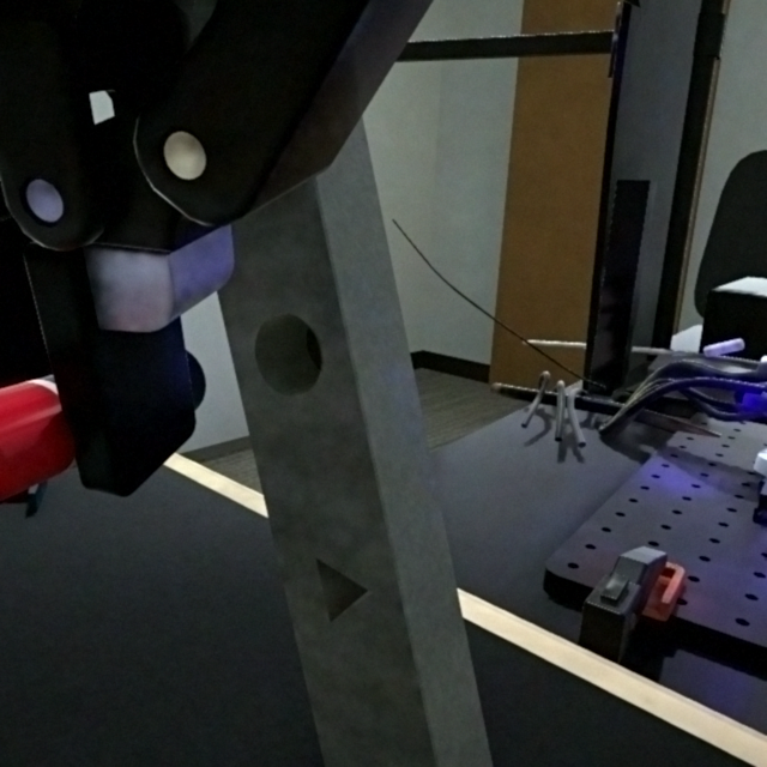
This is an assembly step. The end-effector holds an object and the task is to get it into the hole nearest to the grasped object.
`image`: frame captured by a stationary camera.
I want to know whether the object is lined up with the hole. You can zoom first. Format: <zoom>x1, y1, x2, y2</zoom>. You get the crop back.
<zoom>0, 150, 440, 590</zoom>
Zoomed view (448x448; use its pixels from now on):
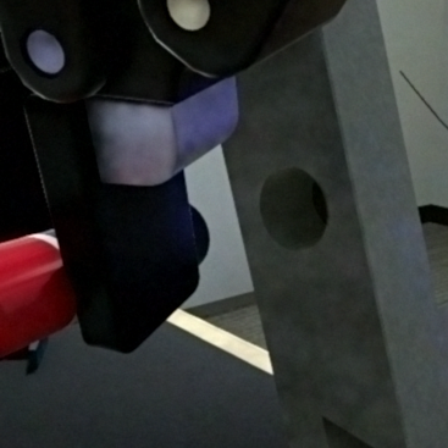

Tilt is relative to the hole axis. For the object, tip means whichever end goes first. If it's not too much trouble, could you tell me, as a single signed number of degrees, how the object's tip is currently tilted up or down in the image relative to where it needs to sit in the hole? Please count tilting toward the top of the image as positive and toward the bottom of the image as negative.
+3°

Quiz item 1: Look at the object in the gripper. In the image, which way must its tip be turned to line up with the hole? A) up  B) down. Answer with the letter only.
B
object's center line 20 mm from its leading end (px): (109, 259)
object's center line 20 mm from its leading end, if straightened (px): (86, 258)
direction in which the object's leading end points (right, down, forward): [0.28, -0.20, 0.94]

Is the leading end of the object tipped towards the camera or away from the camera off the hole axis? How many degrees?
14° away

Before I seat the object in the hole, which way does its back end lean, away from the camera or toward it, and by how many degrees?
Toward the camera, by 14 degrees.
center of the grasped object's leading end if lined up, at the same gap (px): (202, 232)
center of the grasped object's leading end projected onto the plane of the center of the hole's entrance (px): (269, 211)
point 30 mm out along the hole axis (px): (188, 236)

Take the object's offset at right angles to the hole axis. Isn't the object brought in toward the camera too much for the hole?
No

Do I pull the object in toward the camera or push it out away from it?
Pull it in toward the camera, 6.3 mm.
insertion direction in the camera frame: [0.50, -0.19, 0.84]
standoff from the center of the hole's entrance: 26.5 mm

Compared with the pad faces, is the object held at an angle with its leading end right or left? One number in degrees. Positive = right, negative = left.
0
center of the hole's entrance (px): (292, 209)
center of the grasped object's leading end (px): (178, 234)
